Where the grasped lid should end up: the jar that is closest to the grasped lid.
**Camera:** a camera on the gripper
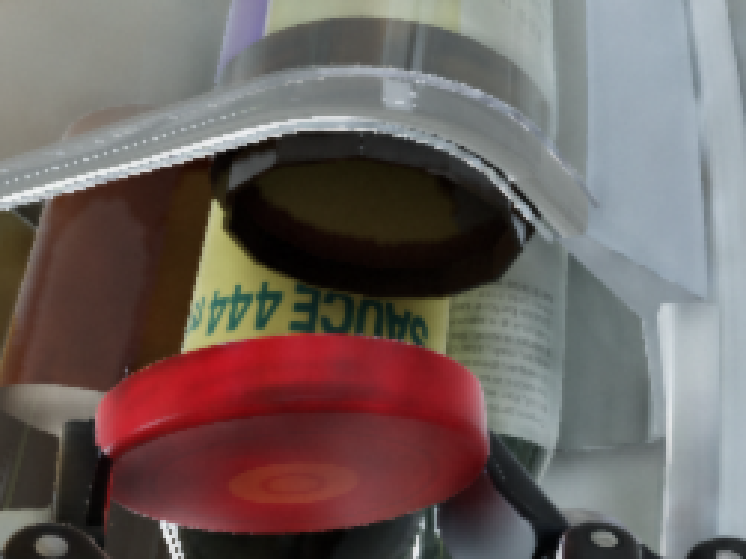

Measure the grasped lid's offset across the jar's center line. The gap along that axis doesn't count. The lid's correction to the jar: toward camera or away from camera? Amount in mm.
Away from camera, 8 mm.
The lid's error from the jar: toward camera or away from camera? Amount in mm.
Toward camera, 8 mm.
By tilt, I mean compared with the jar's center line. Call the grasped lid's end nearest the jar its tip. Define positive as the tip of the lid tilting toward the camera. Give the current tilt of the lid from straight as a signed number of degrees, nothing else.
-6
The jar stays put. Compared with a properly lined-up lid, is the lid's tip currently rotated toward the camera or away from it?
The tip is rotated 6° away from the camera.
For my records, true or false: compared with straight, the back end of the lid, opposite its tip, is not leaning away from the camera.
True
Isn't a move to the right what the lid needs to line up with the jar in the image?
Yes
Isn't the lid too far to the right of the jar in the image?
No
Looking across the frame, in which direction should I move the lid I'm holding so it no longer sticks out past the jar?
To the right.
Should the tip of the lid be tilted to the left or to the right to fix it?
The tip should be tilted to the right.
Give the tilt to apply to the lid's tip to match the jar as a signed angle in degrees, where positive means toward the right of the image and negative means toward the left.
+12°
